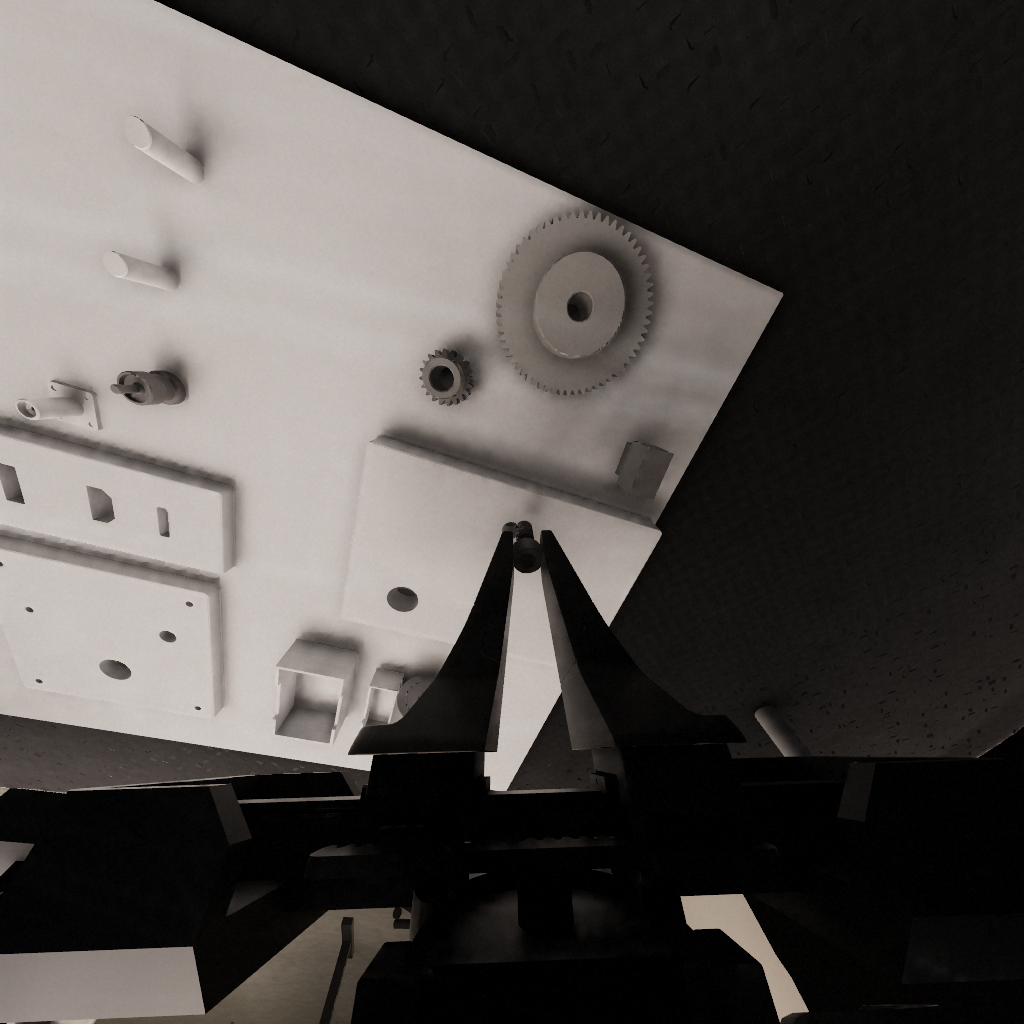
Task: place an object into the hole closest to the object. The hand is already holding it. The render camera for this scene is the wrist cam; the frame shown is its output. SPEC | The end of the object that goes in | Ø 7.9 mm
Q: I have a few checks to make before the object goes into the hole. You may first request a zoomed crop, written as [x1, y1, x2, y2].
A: [470, 480, 570, 580]
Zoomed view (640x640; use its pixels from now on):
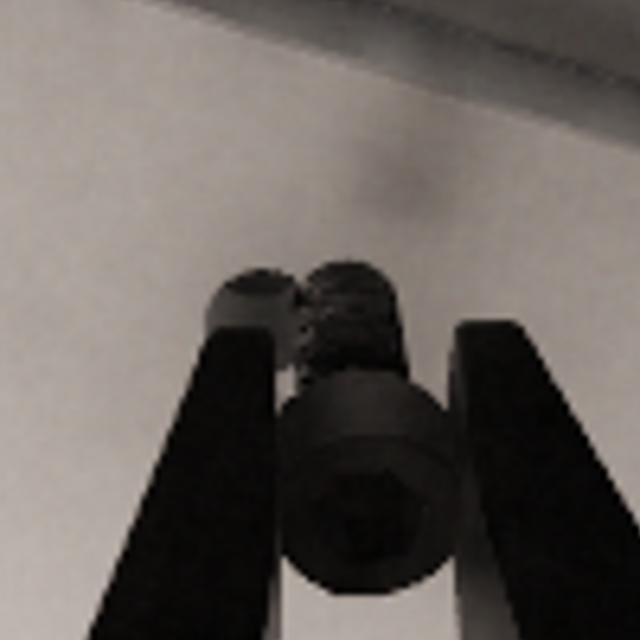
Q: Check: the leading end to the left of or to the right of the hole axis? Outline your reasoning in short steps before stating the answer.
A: Leading end at (343, 303), hole at (263, 322)
Gap along the axis ≈ 7.4 mm
Pushed straight in, it lands at (338, 261)
Its miss has a component of 80.4 px to the right
Scale that way ≈ 12.79 px/mm
Offset = 80.4 / 12.79 = 6.3 mm
Final answer: Right
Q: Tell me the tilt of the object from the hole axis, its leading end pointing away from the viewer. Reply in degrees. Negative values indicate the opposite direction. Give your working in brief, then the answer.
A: If it were straight, the object would be seen about 26° from end-on
It's seen about 28° from end-on
Its back end leans 28 - 26 = 2° away from the viewer, so its leading end points toward the viewer
Final answer: -2
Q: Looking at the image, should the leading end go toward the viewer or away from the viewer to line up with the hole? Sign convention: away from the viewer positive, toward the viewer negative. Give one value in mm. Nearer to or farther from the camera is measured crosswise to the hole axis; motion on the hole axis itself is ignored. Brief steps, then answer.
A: Leading end at (343, 303), hole at (263, 322)
Gap along the axis ≈ 7.4 mm
Pushed straight in, it lands at (338, 261)
Its miss has a component of 53.9 px toward the viewer
Scale that way ≈ 11.53 px/mm
Offset = 53.9 / 11.53 = 4.7 mm
Final answer: 4.7
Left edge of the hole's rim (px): (205, 328)
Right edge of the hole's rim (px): (320, 317)
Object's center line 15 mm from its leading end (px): (356, 407)
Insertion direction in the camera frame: [-0.03, -0.39, 0.92]
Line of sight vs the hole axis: 27°
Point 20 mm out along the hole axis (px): (270, 451)
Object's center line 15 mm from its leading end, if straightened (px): (357, 400)
